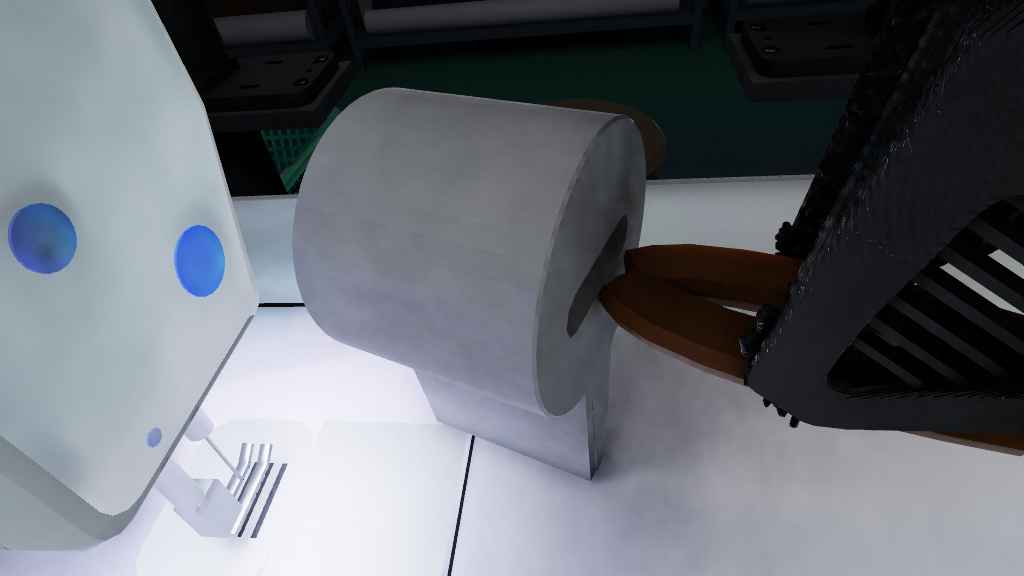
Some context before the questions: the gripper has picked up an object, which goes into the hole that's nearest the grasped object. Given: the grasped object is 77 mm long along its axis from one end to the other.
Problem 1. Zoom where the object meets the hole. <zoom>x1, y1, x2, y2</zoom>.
<zoom>520, 140, 790, 410</zoom>
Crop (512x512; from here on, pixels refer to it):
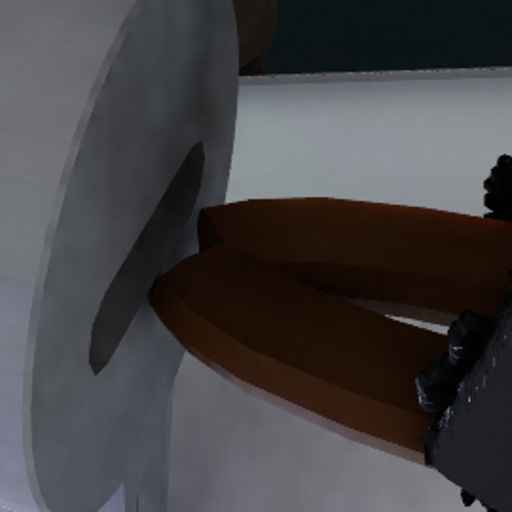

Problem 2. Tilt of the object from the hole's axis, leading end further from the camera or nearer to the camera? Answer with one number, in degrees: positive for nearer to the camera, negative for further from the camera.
-1

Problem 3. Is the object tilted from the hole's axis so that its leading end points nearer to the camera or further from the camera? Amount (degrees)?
1° further

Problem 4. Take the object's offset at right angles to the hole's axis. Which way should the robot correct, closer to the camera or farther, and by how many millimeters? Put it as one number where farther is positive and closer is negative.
-9 mm

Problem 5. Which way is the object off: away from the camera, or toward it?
away

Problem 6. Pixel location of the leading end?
[173, 261]

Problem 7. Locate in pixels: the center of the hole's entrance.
[152, 250]

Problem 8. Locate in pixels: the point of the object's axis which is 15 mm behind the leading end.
[295, 292]

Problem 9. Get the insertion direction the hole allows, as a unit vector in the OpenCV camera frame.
[-0.89, -0.24, 0.40]

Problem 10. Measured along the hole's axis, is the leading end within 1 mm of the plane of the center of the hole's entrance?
yes

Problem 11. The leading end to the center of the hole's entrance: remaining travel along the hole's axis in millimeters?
1 mm

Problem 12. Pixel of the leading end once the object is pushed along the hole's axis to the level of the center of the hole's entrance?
[169, 260]
